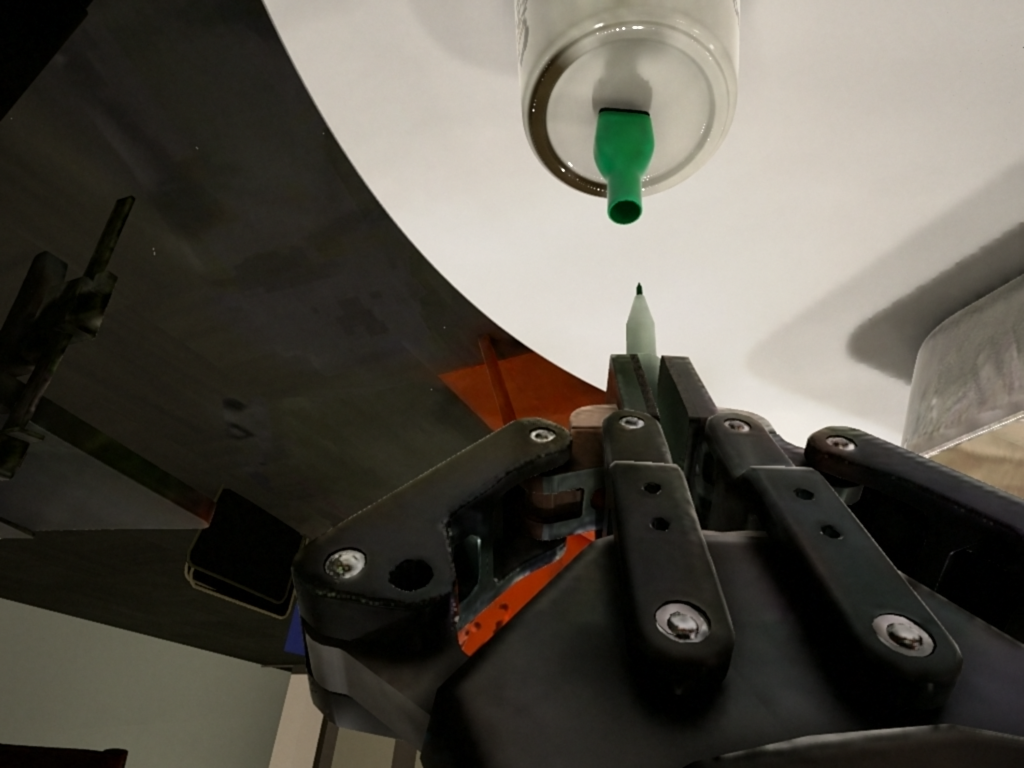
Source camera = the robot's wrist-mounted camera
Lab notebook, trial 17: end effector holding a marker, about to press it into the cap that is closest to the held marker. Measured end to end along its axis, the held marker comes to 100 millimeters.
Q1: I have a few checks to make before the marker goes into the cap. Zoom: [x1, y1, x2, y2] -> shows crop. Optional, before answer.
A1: [510, 170, 710, 370]
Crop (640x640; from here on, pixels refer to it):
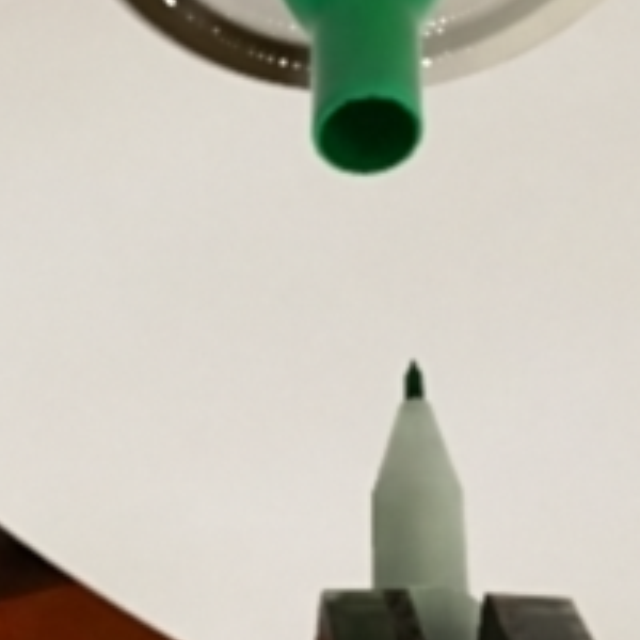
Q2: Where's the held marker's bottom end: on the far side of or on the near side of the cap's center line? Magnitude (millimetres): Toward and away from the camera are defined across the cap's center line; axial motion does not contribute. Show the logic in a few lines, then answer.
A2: Leading end at (412, 356), cap at (367, 135)
Gap along the axis ≈ 24.1 mm
Pushed straight in, it lands at (406, 174)
Its miss has a component of 41.7 px to the far side
Scale that way ≈ 7.8 px/mm
Offset = 41.7 / 7.8 = 5.3 mm
Answer: Far side, 5.3 mm
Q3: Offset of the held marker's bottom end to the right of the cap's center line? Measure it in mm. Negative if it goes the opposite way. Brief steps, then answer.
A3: Leading end at (412, 356), cap at (367, 135)
Gap along the axis ≈ 24.1 mm
Pushed straight in, it lands at (406, 174)
Its miss has a component of 37.5 px right
Scale that way ≈ 10.42 px/mm
Offset = 37.5 / 10.42 = 3.6 mm
Answer: 3.6
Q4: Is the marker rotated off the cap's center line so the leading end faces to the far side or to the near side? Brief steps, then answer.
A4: Leading end at (412, 356)
20 mm back along its center line: (419, 557)
If it were straight, that would be at (419, 528)
The difference has a component of 34.2 px to the far side
At about 6.9 px/mm, that's 34.2 / 6.9 = 5.0 mm
Its rear end leans asin(5.0 / 20) = 14° that way, so its leading end points to the near side
Answer: Near side
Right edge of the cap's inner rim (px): (417, 131)
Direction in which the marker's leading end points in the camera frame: [0.03, -0.95, 0.32]
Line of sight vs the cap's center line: 42°
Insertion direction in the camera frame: [0.08, -0.84, 0.54]
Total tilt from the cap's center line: 14°
